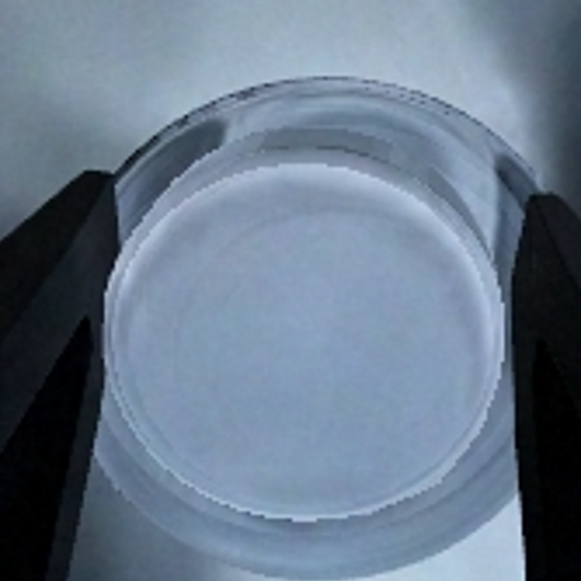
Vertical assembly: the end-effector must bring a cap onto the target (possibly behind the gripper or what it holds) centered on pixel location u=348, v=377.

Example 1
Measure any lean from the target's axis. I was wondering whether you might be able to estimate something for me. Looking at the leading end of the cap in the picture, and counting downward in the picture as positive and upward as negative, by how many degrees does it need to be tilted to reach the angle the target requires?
+7°

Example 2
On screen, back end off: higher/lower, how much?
Lower, 7°

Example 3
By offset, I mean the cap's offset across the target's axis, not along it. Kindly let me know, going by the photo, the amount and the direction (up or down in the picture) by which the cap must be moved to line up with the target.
Down, 10.2 mm

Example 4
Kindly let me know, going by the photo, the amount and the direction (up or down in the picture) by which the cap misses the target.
Up, 10.2 mm

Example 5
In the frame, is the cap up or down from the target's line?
It's up from the line in the frame.

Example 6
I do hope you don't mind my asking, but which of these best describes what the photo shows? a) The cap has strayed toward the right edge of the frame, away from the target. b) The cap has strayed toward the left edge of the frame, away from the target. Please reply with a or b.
b

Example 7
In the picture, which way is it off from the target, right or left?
left

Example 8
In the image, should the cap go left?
No

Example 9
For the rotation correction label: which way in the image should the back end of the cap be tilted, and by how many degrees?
Right, 3°
